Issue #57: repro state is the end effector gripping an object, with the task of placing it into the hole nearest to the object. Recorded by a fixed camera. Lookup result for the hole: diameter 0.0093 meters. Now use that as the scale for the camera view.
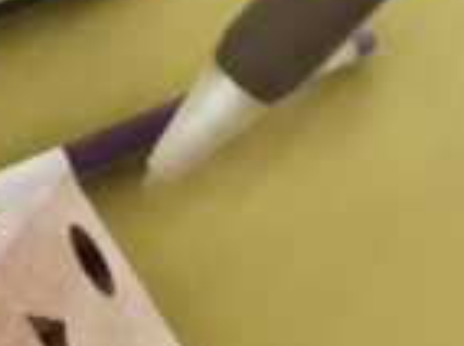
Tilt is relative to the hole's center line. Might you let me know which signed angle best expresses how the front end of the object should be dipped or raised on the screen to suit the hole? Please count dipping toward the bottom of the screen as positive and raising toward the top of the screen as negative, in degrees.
-15°

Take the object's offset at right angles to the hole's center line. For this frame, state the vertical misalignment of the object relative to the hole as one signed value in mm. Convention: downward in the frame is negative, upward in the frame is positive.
+4.2 mm

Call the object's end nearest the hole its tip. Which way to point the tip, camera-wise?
Toward the camera.

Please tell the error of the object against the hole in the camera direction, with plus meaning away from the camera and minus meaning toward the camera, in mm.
+4.3 mm
